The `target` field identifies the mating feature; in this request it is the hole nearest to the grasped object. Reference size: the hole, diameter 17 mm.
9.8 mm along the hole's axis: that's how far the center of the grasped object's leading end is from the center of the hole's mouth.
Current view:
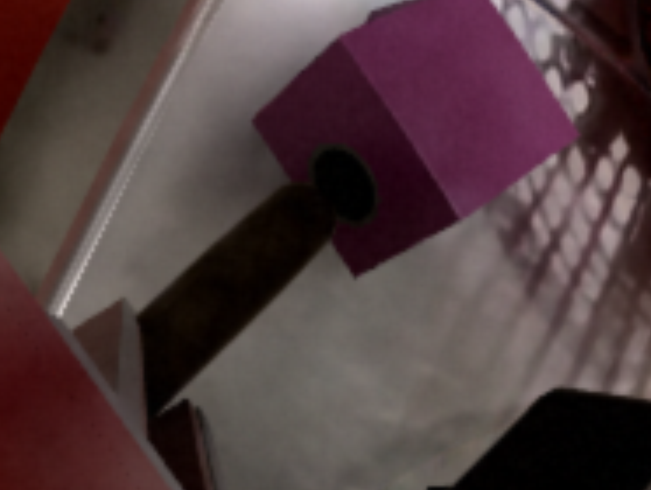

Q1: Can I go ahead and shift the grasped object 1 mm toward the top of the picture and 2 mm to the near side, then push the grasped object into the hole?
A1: No. Swing the grasped object's back end 8.5° toward the top of the picture and 7.1° to the far side, pivoting on its leading end. Then make that move, and slide it straight in.
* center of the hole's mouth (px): (343, 185)
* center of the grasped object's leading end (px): (310, 208)
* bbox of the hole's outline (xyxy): [314, 148, 374, 220]
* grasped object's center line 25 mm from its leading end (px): (246, 269)
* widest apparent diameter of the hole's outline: 79 px
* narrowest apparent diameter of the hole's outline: 52 px
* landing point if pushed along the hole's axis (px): (339, 191)
